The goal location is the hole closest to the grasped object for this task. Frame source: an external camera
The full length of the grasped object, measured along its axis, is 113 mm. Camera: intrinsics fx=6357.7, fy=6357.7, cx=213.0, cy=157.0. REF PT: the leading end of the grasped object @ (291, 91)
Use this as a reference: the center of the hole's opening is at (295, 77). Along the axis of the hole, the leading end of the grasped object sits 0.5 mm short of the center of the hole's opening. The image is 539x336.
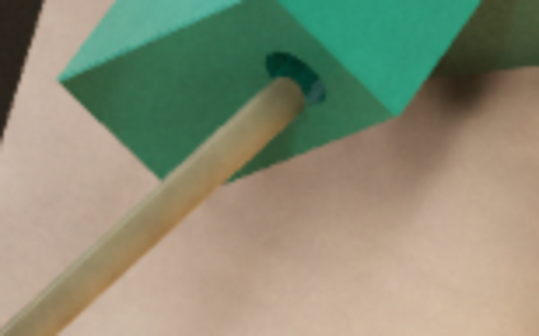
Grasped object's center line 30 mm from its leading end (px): (102, 264)
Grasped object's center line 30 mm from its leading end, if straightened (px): (130, 312)
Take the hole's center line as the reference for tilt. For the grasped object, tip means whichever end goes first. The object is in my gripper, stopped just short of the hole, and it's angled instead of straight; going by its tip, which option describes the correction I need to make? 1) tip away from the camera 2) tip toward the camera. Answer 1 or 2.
2
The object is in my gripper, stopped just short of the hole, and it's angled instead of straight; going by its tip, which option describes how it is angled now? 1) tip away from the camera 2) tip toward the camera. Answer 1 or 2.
1
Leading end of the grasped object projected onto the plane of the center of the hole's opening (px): (294, 88)
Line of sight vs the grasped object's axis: 55 deg
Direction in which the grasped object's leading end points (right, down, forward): [0.61, -0.56, 0.56]
